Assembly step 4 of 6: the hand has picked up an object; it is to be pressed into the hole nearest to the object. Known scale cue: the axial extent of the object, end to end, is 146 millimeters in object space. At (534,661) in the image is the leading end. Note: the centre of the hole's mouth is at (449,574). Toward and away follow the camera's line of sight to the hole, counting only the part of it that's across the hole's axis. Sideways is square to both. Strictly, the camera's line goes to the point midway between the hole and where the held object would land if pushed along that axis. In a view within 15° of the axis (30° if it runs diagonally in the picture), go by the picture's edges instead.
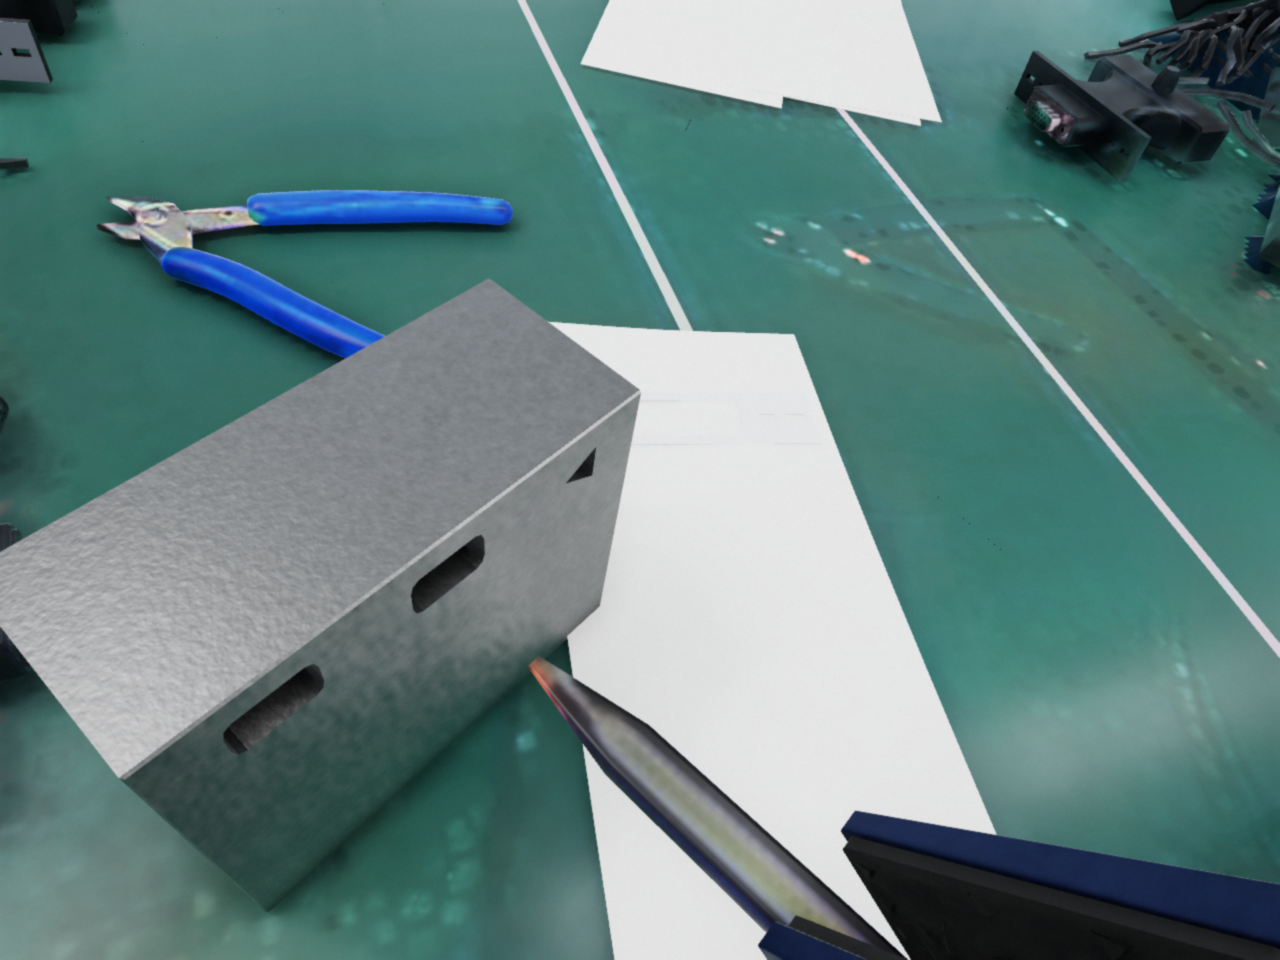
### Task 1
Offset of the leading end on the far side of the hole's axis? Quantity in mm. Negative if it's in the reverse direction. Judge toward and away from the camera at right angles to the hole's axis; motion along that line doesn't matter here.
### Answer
1
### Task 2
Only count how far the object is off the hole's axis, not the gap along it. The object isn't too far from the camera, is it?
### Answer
Yes, it is.
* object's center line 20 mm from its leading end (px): (625,747)
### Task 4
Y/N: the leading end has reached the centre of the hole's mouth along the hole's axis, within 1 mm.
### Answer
no
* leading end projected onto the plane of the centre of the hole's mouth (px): (447,581)
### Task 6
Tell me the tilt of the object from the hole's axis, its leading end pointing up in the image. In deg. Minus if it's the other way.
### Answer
0
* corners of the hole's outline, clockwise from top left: (409,587), (484,530), (484,562), (414,618)
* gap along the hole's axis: 21 mm
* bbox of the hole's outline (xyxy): [409, 530, 484, 618]
